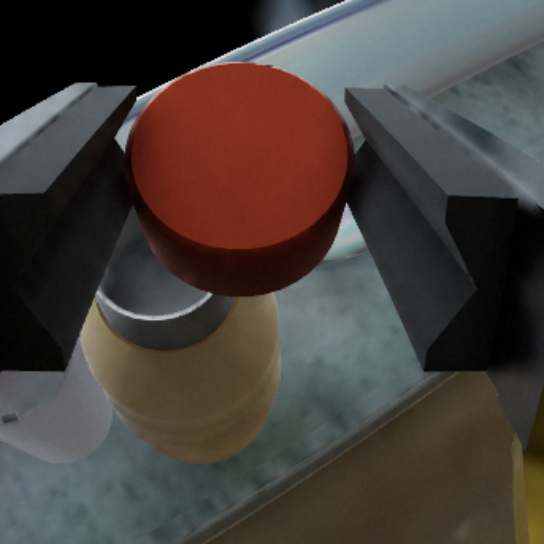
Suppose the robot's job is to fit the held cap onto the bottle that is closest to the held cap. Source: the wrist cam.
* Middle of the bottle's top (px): (157, 253)
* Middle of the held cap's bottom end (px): (240, 200)
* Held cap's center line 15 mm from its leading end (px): (239, 163)
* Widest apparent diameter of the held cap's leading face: 202 px
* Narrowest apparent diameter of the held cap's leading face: 181 px
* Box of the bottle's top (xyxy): [83, 188, 233, 323]
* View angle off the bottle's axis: 28°
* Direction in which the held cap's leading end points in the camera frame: [0.02, 0.29, 0.96]
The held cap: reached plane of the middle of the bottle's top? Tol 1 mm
No
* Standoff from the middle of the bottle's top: 27.8 mm
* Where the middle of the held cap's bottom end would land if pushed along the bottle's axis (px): (243, 263)
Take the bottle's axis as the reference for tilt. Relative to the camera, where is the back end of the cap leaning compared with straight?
Toward the camera
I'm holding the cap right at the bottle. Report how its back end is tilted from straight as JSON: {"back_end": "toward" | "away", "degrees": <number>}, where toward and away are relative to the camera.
{"back_end": "toward", "degrees": 5}
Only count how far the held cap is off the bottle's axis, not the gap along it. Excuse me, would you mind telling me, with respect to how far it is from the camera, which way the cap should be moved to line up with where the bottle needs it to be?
Farther from the camera
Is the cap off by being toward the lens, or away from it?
Toward the lens, 6.2 mm.
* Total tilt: 5°
